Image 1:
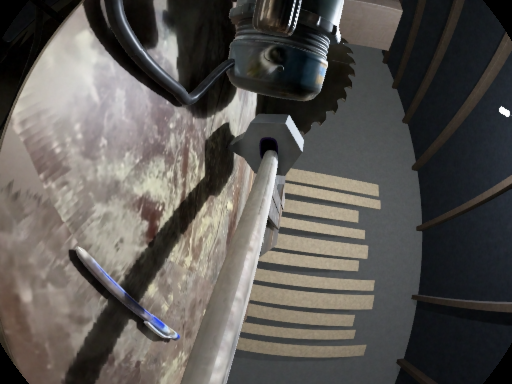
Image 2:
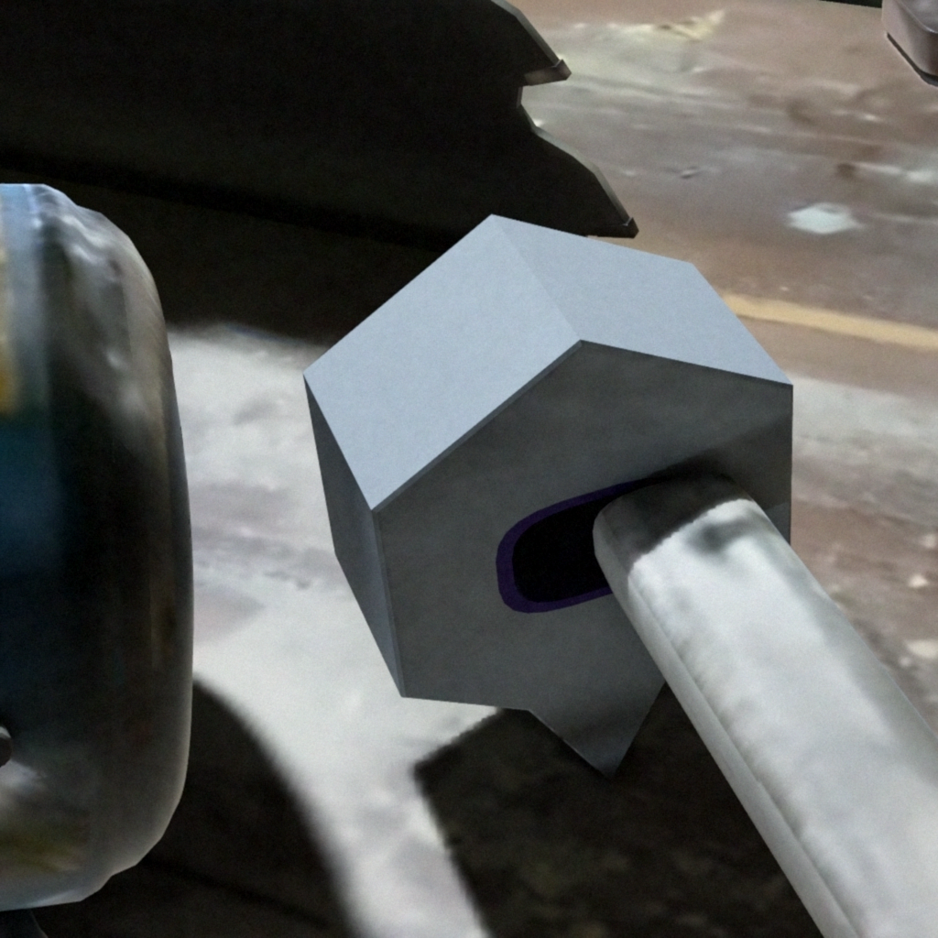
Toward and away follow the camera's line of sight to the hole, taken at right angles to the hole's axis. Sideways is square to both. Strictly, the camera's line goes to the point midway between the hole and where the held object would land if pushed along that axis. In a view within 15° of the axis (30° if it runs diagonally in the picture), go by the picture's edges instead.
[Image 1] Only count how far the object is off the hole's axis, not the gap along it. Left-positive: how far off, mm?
-7.5 mm
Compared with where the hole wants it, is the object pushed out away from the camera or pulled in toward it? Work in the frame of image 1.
Pushed out
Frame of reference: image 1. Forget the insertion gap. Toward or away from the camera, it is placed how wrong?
Too far away from the camera
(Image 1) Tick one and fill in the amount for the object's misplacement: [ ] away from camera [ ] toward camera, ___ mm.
Away from camera, 9.1 mm
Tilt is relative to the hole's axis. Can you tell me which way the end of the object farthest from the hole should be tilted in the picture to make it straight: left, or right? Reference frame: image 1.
Left
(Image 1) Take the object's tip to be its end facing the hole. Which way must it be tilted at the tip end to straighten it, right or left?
right
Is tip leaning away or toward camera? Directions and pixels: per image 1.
away
